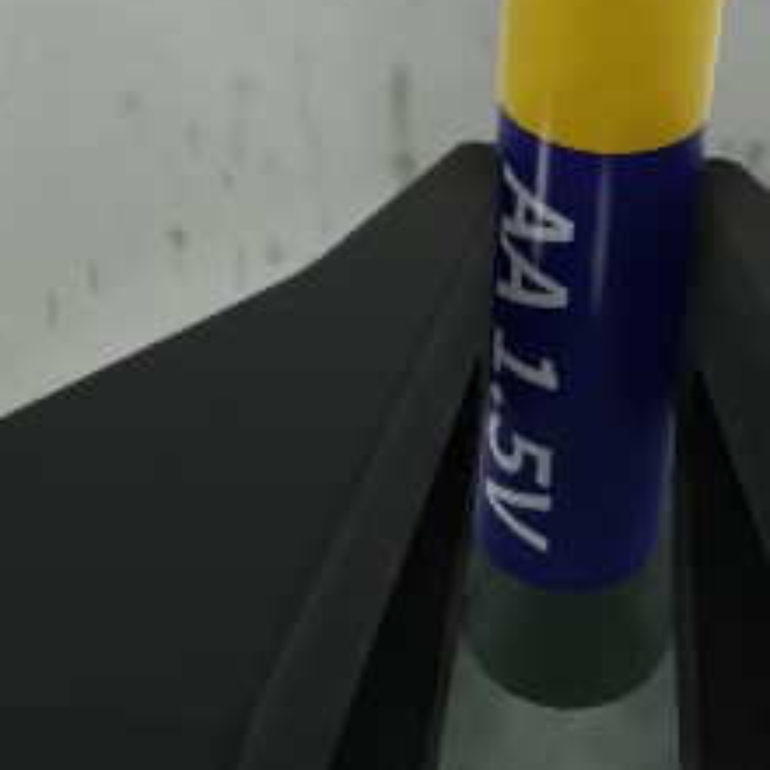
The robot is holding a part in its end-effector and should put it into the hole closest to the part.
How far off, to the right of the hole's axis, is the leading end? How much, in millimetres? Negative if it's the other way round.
-0.7

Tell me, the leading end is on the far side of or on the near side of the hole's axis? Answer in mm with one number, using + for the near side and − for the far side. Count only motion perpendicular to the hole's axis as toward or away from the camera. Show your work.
Leading end at [567, 522], hole at [567, 617]
Gap along the axis ≈ 4.1 mm
Pushed straight in, it lands at [563, 561]
Its miss has a component of 55.3 px to the far side
Scale that way ≈ 11.47 px/mm
Offset = 55.3 / 11.47 = 4.8 mm
Final answer: -4.8

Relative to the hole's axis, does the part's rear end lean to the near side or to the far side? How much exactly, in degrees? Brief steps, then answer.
Leading end at [567, 522]
30 mm back along its center line: [598, 169]
If it were straight, that would be at [598, 189]
The difference has a component of 20.3 px to the far side
At about 9.61 px/mm, that's 20.3 / 9.61 = 2.1 mm
Its rear end leans asin(2.1 / 30) = 4° that way, so its leading end points to the near side
Final answer: far side, 4°

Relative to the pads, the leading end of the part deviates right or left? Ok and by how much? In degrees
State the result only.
0°
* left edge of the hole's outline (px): [463, 608]
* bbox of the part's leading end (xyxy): [473, 455, 661, 594]
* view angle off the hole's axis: 40°
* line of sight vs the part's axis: 46°
